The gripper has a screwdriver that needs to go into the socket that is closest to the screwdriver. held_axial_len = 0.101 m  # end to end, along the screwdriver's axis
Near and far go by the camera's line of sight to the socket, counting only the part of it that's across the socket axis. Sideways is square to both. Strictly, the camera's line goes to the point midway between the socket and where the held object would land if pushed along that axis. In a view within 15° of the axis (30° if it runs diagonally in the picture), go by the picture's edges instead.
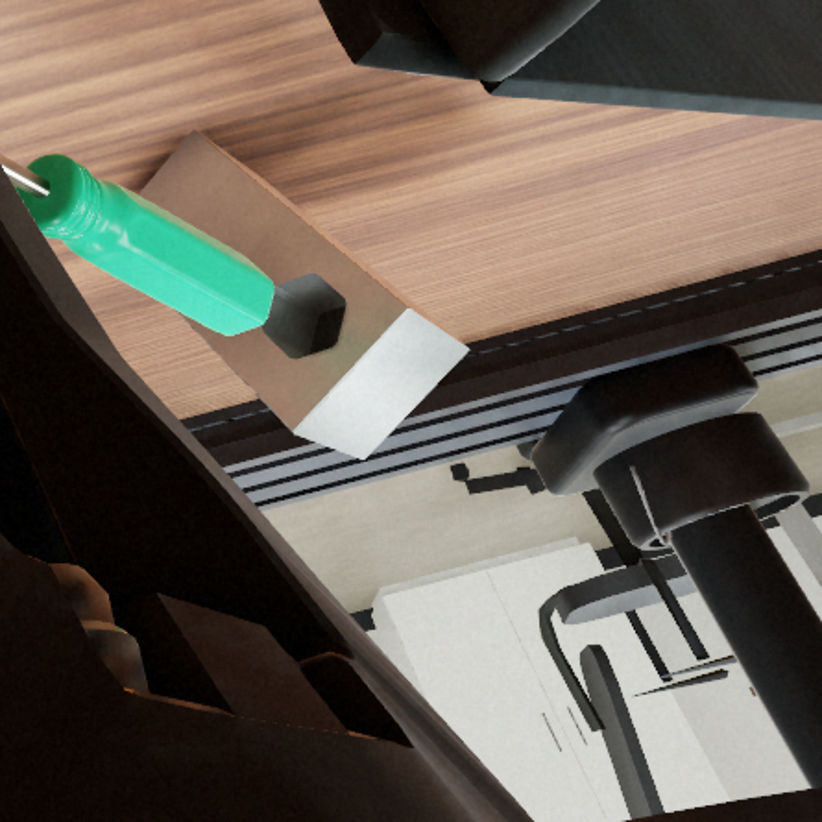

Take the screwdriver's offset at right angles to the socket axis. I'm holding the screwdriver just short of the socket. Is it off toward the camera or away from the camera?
It's off toward the camera.
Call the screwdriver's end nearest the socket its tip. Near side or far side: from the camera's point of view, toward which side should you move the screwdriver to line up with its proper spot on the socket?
Far side
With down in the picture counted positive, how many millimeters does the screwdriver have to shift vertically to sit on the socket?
-2.4 mm
